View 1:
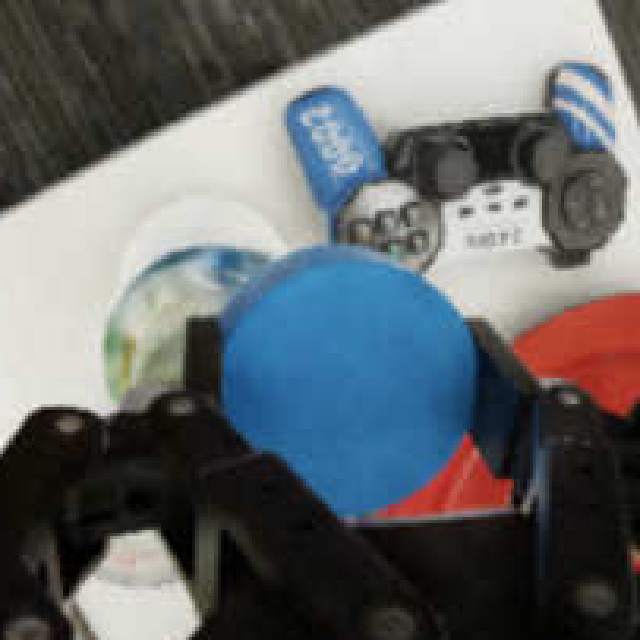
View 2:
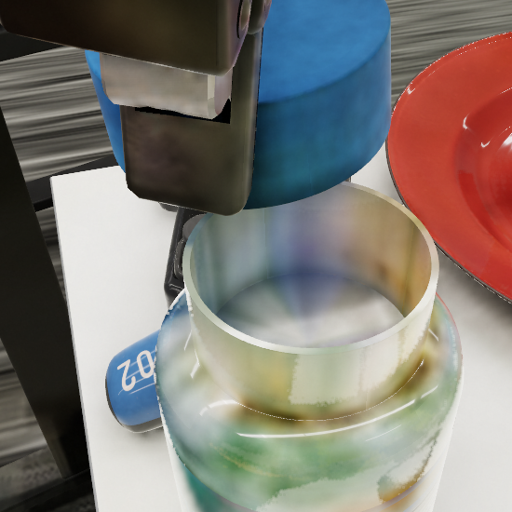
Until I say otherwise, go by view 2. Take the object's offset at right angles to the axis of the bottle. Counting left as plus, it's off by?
12 mm
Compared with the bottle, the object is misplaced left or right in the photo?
Left
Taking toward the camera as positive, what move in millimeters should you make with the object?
27 mm
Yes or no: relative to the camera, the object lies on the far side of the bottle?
Yes
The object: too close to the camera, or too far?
Too far
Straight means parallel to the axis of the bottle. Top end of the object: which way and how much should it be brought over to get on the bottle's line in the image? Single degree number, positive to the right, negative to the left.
5°
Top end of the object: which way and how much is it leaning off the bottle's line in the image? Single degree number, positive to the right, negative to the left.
-5°
